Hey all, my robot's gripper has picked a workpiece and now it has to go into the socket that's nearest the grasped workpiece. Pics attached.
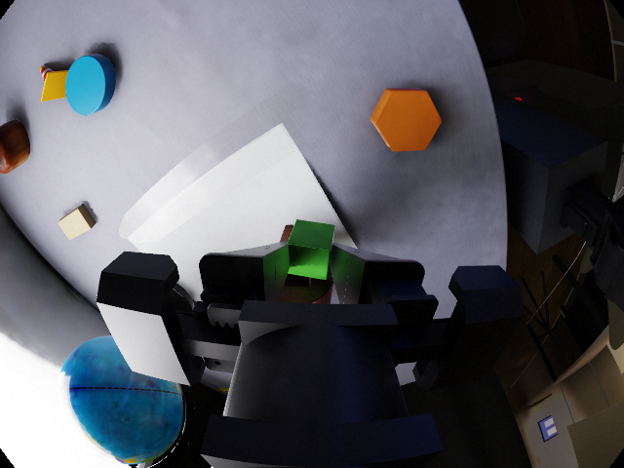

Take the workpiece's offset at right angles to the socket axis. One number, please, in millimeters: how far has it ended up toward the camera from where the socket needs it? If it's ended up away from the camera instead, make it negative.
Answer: -2.7 mm

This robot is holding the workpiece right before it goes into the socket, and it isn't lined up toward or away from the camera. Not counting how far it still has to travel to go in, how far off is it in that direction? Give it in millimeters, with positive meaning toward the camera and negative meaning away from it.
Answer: -2.7 mm

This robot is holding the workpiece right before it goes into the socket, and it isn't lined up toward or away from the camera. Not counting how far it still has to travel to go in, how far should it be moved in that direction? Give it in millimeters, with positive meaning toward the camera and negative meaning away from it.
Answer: +2.7 mm

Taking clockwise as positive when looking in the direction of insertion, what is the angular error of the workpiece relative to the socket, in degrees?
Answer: 11°

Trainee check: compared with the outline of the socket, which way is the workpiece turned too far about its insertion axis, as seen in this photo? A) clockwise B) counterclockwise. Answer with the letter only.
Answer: A

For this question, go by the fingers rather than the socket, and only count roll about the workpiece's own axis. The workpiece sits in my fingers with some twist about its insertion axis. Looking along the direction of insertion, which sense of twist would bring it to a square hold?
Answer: Counterclockwise

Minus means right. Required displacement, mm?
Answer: 14.3 mm
